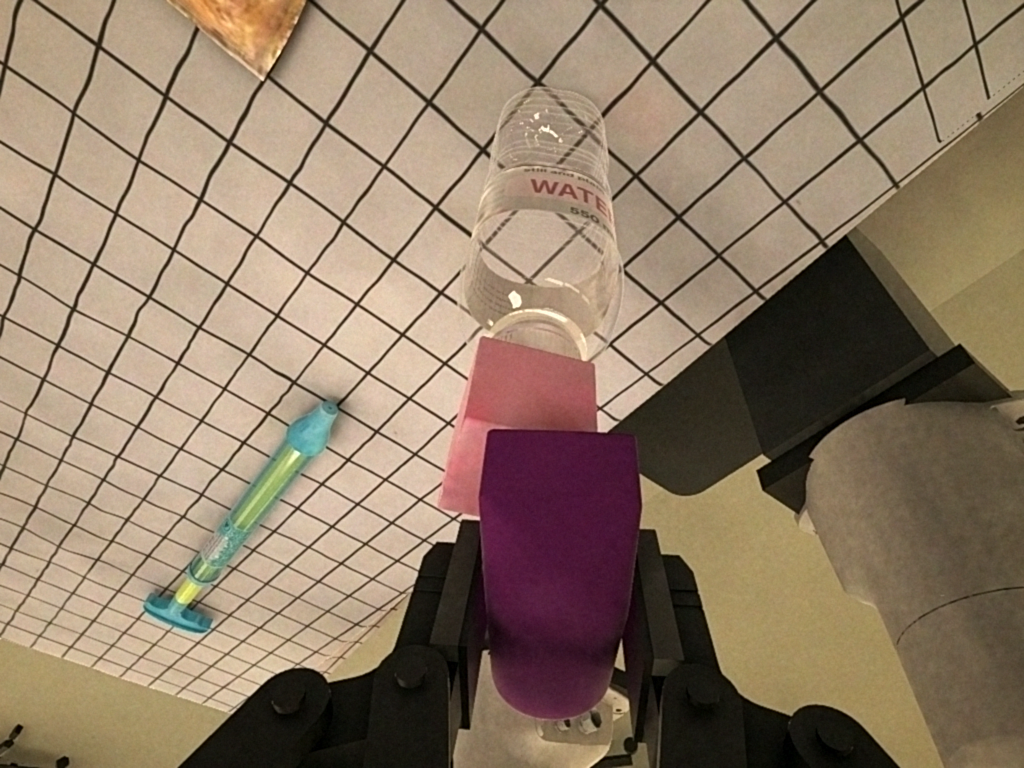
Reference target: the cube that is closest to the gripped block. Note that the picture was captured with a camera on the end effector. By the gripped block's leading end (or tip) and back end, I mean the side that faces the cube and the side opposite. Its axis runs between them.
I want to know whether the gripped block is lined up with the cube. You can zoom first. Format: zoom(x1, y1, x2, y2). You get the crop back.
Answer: zoom(240, 278, 730, 768)
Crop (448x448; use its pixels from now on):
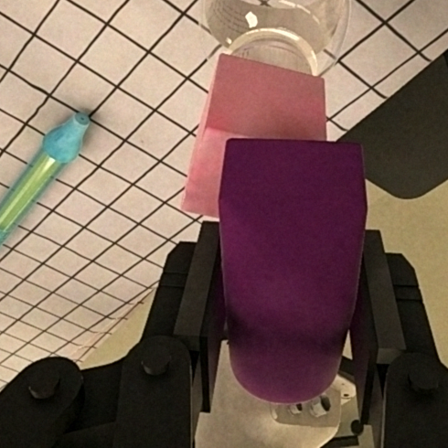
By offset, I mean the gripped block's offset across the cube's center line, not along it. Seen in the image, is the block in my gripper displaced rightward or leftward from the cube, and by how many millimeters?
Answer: Rightward, 11.0 mm
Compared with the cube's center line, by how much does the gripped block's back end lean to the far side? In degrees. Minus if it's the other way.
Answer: +4
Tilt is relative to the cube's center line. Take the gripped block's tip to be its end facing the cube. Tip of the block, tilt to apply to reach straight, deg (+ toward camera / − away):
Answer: -4°
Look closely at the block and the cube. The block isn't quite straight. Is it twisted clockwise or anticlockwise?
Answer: anticlockwise
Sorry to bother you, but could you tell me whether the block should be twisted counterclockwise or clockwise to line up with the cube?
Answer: Clockwise
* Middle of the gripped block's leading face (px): [289, 216]
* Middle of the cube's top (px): [249, 186]
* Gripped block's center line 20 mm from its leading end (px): [286, 287]
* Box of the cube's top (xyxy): [178, 127, 329, 236]
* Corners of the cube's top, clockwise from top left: [203, 127], [329, 157], [289, 236], [178, 212]
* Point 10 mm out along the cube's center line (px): [247, 215]
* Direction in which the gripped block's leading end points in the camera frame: [0.08, -0.70, 0.71]
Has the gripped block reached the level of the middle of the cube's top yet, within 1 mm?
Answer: No
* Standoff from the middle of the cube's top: 9.6 mm
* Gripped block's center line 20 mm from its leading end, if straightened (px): [287, 284]
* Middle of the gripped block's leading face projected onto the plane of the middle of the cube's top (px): [289, 189]
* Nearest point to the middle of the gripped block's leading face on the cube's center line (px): [247, 214]
